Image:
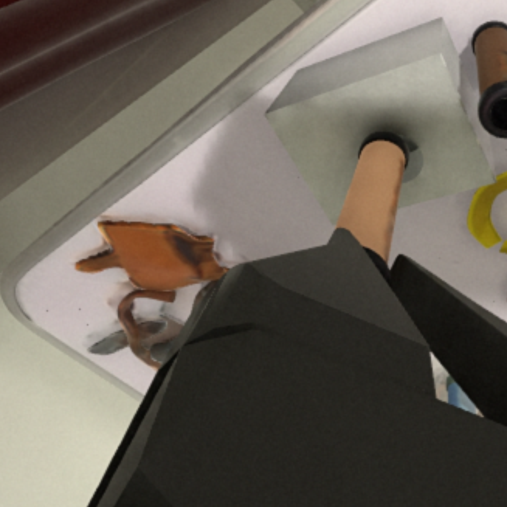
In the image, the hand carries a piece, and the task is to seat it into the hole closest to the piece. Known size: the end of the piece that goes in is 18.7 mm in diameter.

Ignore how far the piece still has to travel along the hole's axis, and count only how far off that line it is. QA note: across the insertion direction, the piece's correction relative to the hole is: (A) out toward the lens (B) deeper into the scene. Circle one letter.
B
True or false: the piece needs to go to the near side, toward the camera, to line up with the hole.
False
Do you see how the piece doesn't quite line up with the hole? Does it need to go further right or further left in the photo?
It needs to go further right.
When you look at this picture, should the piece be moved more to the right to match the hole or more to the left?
right
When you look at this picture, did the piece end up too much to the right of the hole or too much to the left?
left
